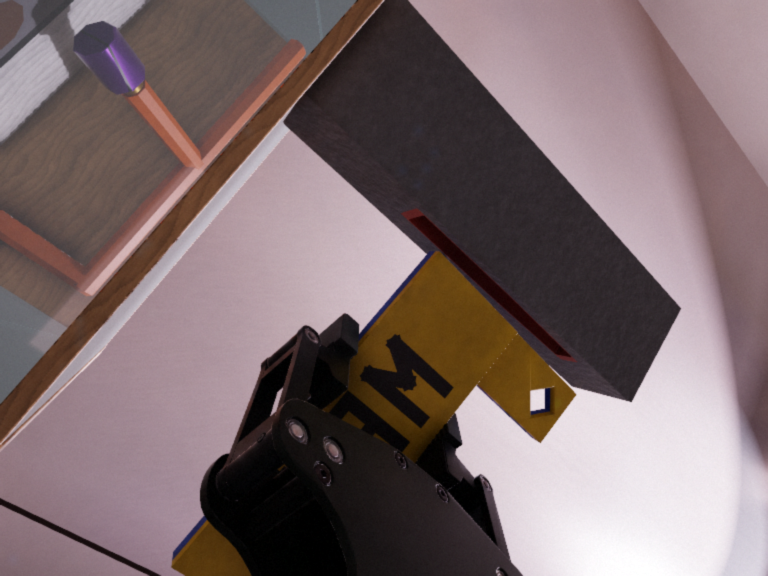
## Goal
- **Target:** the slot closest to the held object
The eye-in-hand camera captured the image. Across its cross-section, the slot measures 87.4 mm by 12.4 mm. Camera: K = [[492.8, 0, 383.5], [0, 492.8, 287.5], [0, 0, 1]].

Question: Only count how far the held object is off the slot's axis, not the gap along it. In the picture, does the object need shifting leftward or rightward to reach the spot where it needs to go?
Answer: It needs shifting leftward.
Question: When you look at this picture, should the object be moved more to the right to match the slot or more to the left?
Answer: left
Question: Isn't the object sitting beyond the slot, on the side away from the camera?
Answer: No
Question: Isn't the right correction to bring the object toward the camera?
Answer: No
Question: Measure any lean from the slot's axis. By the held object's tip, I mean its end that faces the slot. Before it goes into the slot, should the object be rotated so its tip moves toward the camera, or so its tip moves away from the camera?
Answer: It should be rotated so its tip moves away from the camera.
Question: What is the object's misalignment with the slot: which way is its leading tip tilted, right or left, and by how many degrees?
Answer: Right, 6 degrees
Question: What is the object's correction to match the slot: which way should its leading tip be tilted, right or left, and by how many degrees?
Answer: Left, 6 degrees
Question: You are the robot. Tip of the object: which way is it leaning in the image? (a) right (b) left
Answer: a
